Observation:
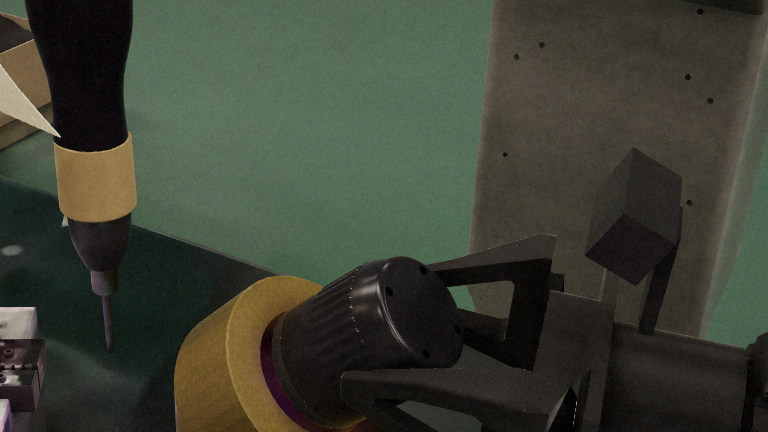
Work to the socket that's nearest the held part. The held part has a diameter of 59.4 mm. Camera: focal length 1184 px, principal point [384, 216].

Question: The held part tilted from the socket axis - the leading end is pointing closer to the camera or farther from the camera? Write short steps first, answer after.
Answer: If it were straight, the held part would be seen about 47° from end-on
It's seen about 50° from end-on
Its tail end leans 50 - 47 = 3° farther from the camera, so its leading end points closer to the camera
Final answer: Closer
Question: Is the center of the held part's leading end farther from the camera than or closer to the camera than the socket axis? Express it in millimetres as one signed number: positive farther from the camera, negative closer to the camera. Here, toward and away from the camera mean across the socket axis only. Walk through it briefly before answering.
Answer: Leading end at [319, 367], socket at [315, 372]
Gap along the axis ≈ 2.2 mm
Pushed straight in, it lands at [316, 369]
Its miss has a component of 1.9 px farther from the camera
Scale that way ≈ 1.55 px/mm
Offset = 1.9 / 1.55 = 1.2 mm
Final answer: 1.2
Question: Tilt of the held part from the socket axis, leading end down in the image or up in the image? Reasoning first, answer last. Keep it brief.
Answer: Leading end at [319, 367]
50 mm back along its center line: [400, 324]
If it were straight, that would be at [394, 320]
The difference has a component of 5.6 px down in the image
At about 2.41 px/mm, that's 5.6 / 2.41 = 2.3 mm
Its tail end leans asin(2.3 / 50) = 3° that way, so its leading end points up in the image
Final answer: Up
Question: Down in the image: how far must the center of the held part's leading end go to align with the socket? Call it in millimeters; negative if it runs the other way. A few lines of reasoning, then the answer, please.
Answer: Leading end at [319, 367], socket at [315, 372]
Gap along the axis ≈ 2.2 mm
Pushed straight in, it lands at [316, 369]
Its miss has a component of 1.3 px up in the image
Scale that way ≈ 2.27 px/mm
Offset = 1.3 / 2.27 = 0.6 mm
Final answer: 0.6
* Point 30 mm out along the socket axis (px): [359, 344]
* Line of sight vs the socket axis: 47°
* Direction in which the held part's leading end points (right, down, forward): [-0.71, 0.44, 0.56]
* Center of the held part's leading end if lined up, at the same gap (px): [318, 370]
